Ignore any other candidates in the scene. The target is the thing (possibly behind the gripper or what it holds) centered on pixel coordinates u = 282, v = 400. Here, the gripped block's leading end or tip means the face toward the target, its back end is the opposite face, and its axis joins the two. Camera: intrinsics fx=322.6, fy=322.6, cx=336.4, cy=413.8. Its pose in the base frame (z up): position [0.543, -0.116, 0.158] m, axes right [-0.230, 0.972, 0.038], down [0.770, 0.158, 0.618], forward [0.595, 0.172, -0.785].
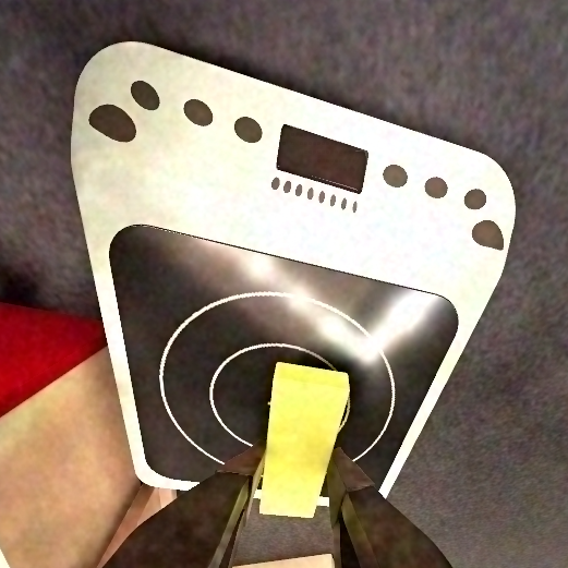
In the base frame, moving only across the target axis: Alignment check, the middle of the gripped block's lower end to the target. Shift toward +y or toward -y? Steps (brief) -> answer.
Move to the right ≈ -9.3 mm, along [-0.05, 1.00, 0.00]
Move further from the camera ≈ -10.7 mm, along [1.00, 0.05, 0.00]
y: -9.3 × 1.0 + -10.7 × 0.05 = -9.8 mm
Answer: -y
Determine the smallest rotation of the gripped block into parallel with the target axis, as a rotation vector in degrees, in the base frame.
[0, -2, 0]
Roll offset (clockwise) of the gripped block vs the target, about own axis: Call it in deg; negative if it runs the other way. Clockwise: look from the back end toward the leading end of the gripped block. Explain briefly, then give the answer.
Across its leading end, its midline runs from (268, 438) to (328, 446)
Matched to the target, that would run from (268, 438) to (327, 446)
So it's rolled about 1° anticlockwise
Answer: -1
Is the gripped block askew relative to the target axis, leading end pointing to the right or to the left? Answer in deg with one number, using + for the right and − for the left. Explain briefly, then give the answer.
Leading end at (298, 442)
10 mm back along its center line: (297, 459)
If it were straight, that would be at (297, 459)
The difference has a component of 0.1 px to the right
At about 2.43 px/mm, that's 0.1 / 2.43 = 0.0 mm
Its back end leans asin(0.0 / 10) = 0° that way
Answer: 0
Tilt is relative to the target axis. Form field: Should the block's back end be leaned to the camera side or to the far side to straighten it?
The back end should be leaned 2° to the camera side.
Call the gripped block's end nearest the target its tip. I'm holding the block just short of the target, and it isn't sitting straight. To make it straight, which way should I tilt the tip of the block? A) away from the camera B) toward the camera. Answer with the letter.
A
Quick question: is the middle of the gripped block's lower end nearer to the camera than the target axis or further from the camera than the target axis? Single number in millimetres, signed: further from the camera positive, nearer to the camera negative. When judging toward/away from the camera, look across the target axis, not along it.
10.7
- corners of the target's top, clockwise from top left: (70, 151), (503, 267), (377, 512), (140, 485)
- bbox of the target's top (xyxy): [70, 151, 503, 512]
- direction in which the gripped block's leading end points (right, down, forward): [-0.04, -0.64, 0.77]
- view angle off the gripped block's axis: 45°
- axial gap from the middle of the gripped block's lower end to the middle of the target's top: 14.9 mm
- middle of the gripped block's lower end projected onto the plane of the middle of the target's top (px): (300, 421)
